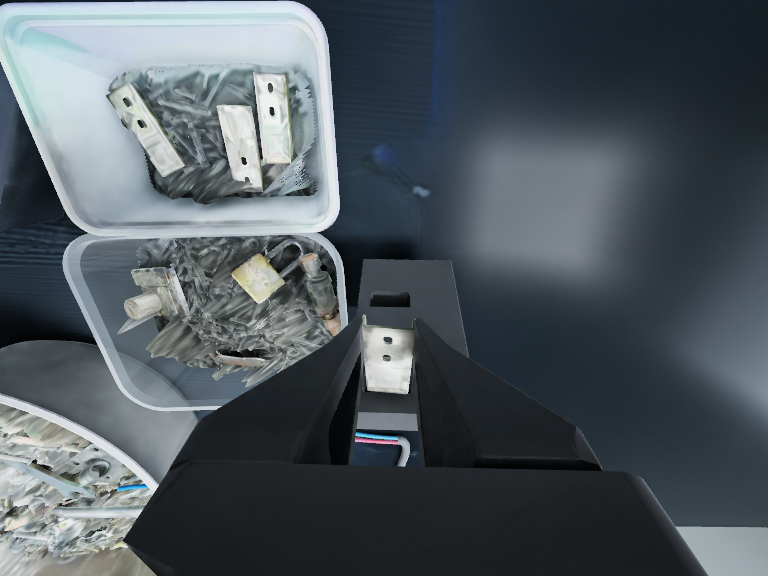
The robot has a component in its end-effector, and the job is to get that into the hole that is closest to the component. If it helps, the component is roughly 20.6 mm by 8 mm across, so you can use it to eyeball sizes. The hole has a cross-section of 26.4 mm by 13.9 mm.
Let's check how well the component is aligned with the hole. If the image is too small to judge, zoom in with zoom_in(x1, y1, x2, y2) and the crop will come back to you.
zoom_in(320, 280, 490, 450)
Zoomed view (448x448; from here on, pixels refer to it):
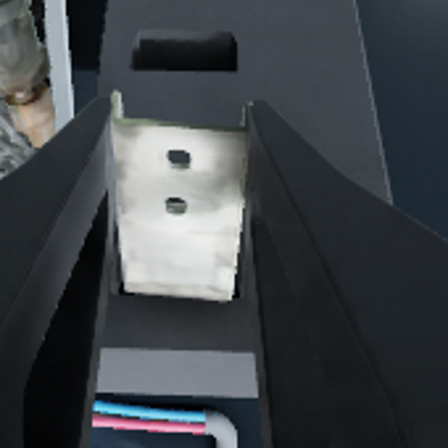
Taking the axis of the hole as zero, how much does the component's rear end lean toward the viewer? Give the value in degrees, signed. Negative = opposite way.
+1
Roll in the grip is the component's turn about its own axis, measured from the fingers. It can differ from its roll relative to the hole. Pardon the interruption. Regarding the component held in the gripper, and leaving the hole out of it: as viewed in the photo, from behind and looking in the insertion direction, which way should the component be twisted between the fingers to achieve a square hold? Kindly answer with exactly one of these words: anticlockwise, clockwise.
anticlockwise
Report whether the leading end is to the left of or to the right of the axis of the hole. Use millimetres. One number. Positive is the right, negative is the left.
0
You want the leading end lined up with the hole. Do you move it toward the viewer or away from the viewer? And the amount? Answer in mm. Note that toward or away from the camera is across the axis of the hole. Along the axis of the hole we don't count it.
away, 5 mm
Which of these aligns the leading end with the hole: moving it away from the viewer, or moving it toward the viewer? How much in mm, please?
away, 5 mm
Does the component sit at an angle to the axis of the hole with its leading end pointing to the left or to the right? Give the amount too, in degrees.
0°
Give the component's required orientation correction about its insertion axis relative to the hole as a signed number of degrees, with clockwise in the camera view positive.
-4°
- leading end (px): [179, 277]
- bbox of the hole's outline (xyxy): [111, 230, 245, 297]
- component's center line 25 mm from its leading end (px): [180, 211]
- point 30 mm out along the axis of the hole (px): [178, 178]
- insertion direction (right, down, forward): [0.01, 0.70, 0.71]
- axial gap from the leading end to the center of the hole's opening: 3 mm
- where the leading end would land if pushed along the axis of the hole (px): [179, 284]
